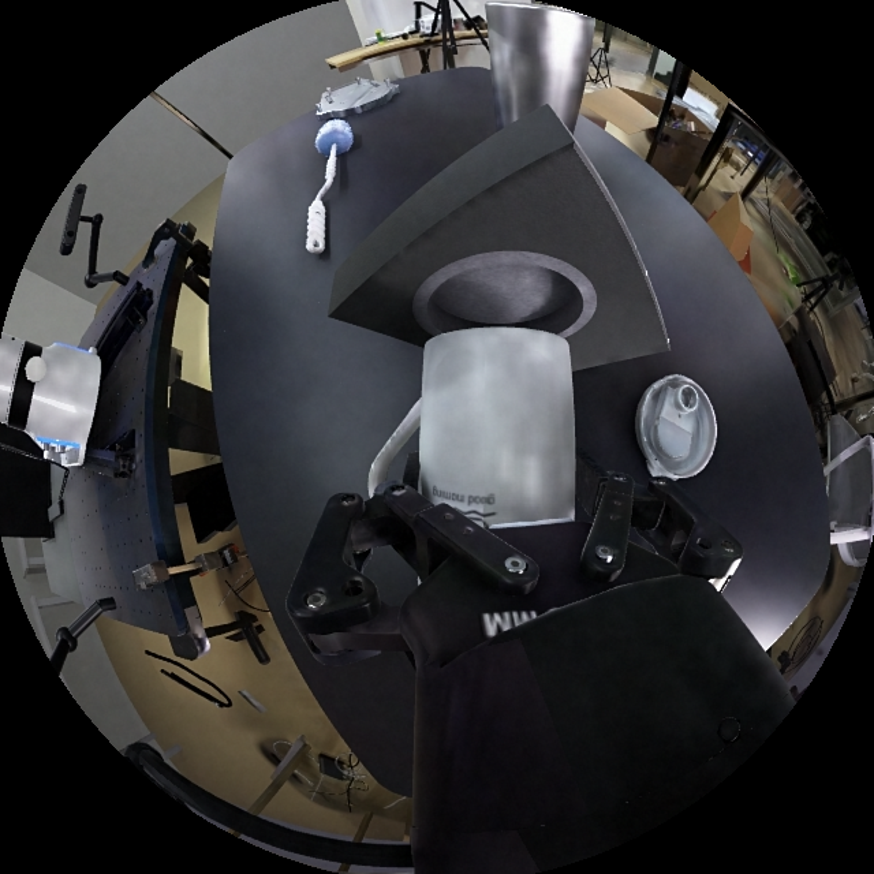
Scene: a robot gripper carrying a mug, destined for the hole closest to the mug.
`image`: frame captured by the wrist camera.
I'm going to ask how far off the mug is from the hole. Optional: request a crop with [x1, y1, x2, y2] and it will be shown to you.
[380, 220, 750, 590]
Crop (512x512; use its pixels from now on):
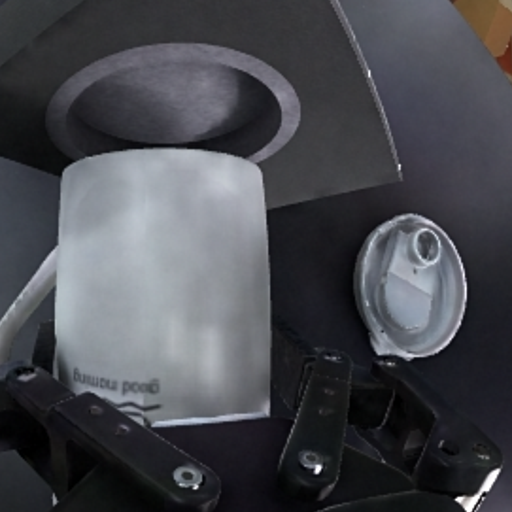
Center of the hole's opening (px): (175, 128)
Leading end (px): (162, 170)
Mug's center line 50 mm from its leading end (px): (164, 310)
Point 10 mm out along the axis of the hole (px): (178, 154)
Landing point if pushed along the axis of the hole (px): (160, 146)
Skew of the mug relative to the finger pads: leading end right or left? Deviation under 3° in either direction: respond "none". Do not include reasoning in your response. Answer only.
none
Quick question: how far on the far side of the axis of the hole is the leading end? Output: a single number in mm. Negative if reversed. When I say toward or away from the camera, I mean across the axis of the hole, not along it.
+11.9
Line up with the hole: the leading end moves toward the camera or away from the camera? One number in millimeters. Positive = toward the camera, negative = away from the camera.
+11.9
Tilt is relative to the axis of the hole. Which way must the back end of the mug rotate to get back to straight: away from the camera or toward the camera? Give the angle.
Toward the camera, 14.5°
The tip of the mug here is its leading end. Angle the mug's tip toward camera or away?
away
